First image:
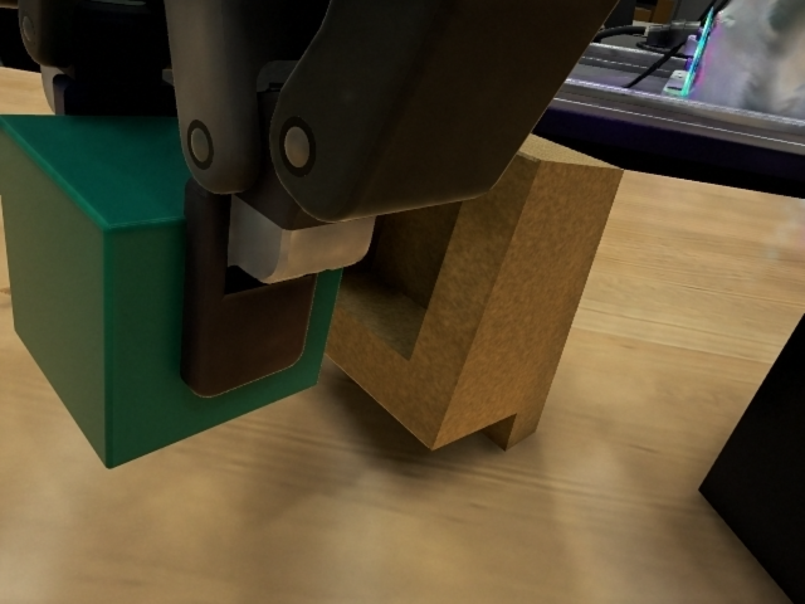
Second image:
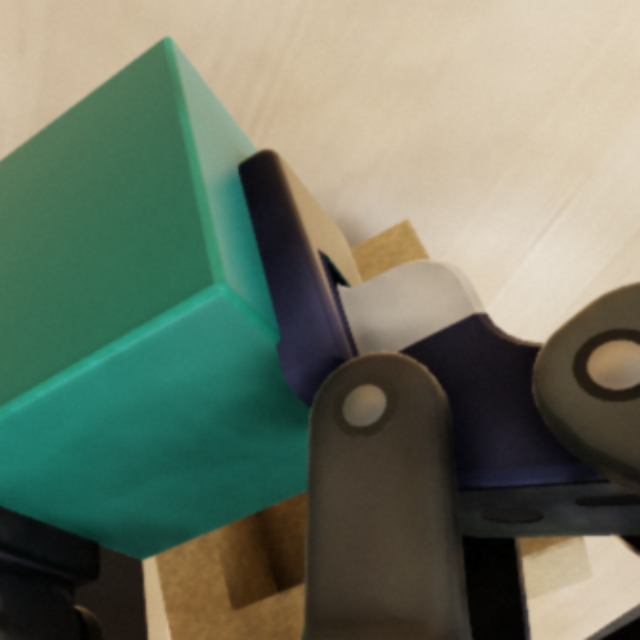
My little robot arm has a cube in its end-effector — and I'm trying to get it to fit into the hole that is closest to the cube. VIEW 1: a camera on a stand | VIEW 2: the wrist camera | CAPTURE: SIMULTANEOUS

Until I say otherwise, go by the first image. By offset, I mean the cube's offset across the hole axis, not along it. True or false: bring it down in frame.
False
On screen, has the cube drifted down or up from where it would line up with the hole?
Down
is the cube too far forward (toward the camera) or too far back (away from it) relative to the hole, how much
too far back, 0.7 mm
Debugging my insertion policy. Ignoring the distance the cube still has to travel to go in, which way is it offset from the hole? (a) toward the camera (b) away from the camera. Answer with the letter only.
b
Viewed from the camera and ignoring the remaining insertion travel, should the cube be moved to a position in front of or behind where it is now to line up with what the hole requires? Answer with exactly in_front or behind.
in_front
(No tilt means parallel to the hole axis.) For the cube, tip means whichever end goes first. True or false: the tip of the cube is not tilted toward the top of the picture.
False
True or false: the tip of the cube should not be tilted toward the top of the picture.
True
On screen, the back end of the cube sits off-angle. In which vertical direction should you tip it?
Up
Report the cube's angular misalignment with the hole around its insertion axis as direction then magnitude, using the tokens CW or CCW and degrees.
CW 3
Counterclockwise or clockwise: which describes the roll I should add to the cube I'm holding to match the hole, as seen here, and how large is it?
Counterclockwise, 3°.
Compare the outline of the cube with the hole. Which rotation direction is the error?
Clockwise
